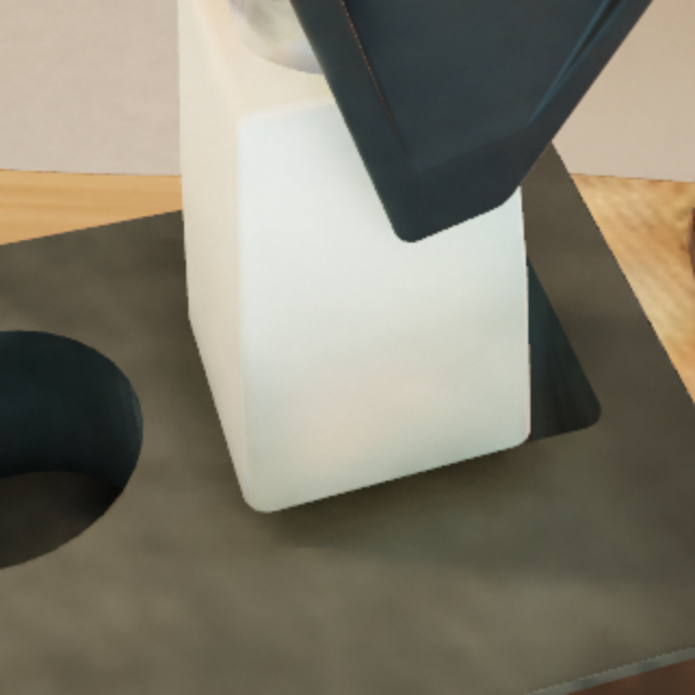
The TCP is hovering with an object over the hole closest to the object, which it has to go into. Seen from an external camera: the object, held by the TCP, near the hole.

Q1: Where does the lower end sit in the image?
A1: (354, 374)

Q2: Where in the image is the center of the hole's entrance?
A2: (424, 346)

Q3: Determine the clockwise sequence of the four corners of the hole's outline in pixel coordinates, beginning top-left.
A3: (254, 277), (511, 223), (609, 422), (320, 492)

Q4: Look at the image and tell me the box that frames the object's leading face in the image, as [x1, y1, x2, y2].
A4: [185, 250, 537, 522]

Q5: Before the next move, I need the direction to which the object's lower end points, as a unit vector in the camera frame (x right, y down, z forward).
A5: [-0.01, 0.74, 0.67]

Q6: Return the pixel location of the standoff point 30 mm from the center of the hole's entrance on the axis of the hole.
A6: (426, 179)

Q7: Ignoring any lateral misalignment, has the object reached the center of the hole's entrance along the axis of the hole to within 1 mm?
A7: no

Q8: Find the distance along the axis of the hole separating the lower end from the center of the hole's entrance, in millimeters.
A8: 3.3

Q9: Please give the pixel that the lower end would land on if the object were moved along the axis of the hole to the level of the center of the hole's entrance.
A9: (355, 391)

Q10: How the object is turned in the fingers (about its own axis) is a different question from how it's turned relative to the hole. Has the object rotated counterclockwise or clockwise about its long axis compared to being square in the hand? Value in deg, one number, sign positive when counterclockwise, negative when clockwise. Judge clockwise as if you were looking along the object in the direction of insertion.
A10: 2

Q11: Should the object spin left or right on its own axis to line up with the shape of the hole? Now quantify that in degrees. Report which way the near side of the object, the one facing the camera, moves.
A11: 2 degrees left

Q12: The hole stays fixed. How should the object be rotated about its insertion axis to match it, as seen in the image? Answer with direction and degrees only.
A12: clockwise 2 degrees

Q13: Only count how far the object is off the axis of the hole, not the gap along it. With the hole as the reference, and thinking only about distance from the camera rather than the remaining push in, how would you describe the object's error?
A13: Closer to the camera than the target

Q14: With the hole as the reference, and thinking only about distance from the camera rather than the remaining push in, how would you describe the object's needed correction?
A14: Further from the camera

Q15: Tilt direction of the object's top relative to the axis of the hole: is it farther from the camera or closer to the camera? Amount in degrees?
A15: 1 degree farther

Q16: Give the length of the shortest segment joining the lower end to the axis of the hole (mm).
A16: 11.7
